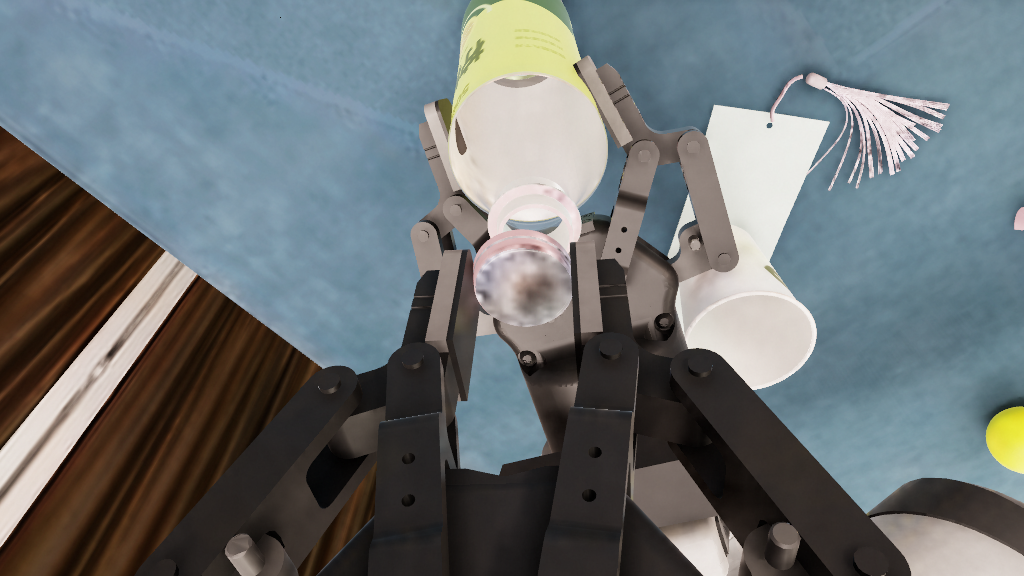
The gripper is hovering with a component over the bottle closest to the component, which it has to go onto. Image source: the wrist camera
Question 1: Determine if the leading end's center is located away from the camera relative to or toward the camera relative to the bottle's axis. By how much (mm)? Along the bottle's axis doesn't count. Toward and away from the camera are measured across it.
Toward, 7 mm

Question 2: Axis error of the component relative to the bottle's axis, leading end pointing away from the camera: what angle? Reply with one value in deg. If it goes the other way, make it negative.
-0.5

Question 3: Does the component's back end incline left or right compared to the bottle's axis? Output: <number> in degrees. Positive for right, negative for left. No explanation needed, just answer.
-0.8
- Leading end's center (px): [523, 271]
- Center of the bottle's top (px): [535, 237]
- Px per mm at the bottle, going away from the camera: 2.6
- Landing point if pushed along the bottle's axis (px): [525, 218]
